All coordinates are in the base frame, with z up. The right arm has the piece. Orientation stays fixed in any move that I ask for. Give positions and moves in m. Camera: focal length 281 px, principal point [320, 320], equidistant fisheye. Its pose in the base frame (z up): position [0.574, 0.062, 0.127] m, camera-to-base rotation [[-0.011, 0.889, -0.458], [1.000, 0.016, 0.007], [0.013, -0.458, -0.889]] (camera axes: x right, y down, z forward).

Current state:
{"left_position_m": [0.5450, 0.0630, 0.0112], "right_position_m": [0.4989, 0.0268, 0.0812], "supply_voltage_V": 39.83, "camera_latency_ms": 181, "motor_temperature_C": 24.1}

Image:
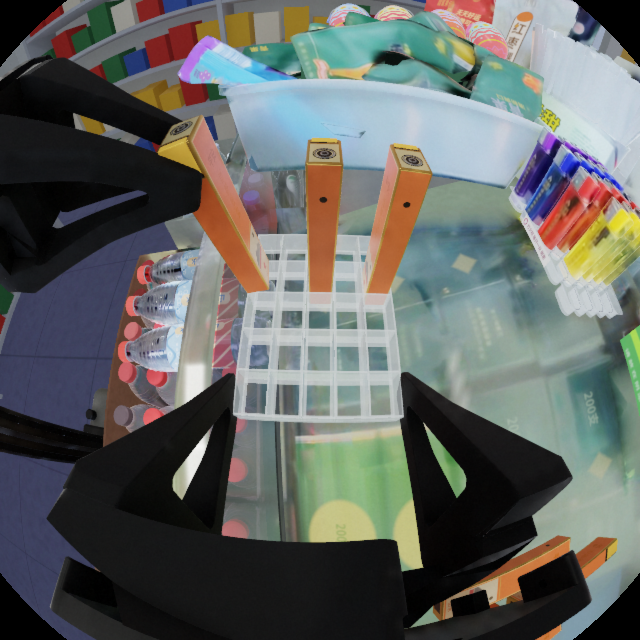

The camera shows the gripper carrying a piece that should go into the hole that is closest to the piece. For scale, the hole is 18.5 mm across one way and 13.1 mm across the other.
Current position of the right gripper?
[0.4989, 0.0268, 0.0812]
